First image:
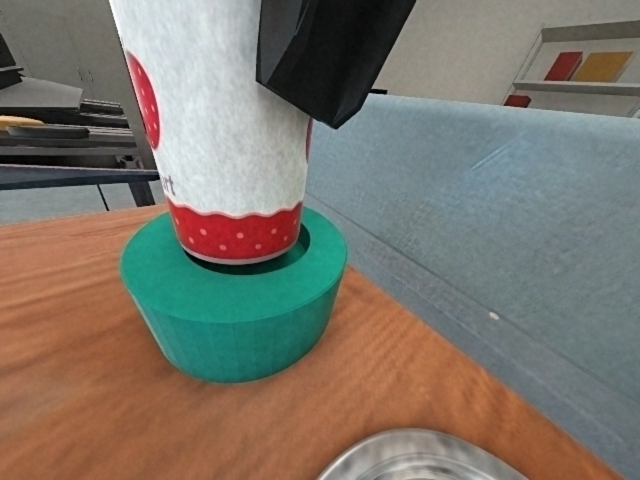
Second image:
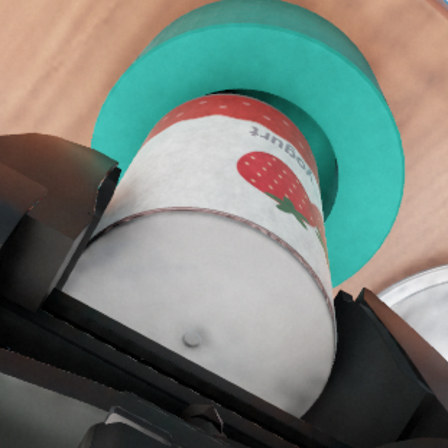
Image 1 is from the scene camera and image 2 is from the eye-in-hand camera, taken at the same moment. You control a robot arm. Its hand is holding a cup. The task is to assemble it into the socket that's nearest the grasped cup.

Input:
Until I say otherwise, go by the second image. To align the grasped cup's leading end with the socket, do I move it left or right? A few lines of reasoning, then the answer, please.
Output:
Leading end at (227, 176), socket at (241, 178)
Gap along the axis ≈ 0.5 mm
Pushed straight in, it lands at (227, 176)
Its miss has a component of 14.9 px left
Scale that way ≈ 4.08 px/mm
Offset = 14.9 / 4.08 = 3.7 mm
=> right
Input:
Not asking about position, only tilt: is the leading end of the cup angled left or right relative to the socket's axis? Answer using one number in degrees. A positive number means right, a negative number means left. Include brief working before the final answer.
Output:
Leading end at (227, 176)
50 mm back along its center line: (200, 300)
If it were straight, that would be at (201, 304)
The difference has a component of 1.6 px left
At about 5.85 px/mm, that's 1.6 / 5.85 = 0.3 mm
Its rear end leans asin(0.3 / 50) = 0° that way
=> 0
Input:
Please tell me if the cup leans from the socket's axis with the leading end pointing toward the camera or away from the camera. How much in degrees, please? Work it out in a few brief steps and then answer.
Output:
Leading end at (227, 176)
50 mm back along its center line: (200, 300)
If it were straight, that would be at (201, 304)
The difference has a component of 3.8 px toward the camera
At about 4.82 px/mm, that's 3.8 / 4.82 = 0.8 mm
Its rear end leans asin(0.8 / 50) = 1° that way, so its leading end points away from the camera
=> away, 1°
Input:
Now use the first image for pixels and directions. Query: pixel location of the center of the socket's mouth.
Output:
(252, 233)
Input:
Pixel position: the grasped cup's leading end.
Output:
(244, 229)
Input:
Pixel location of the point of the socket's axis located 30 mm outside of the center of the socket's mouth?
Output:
(249, 153)
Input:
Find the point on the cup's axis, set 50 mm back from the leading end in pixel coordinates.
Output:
(234, 67)
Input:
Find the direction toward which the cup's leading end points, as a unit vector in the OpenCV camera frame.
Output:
[-0.15, 0.83, 0.53]
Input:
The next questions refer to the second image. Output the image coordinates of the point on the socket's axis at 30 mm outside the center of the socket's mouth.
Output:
(231, 244)
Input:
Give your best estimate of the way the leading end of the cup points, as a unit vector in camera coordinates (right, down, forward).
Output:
[0.14, -0.33, 0.93]
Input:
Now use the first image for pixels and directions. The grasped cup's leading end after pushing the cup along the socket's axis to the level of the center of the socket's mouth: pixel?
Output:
(244, 230)
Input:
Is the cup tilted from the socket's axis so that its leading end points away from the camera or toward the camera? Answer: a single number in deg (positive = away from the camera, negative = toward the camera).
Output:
-1
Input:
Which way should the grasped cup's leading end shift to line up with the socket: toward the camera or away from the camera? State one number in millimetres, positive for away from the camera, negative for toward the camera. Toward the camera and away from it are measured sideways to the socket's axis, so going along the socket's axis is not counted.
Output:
-2.2
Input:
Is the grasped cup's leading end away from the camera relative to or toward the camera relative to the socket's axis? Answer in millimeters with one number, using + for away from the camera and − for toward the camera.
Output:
2.2
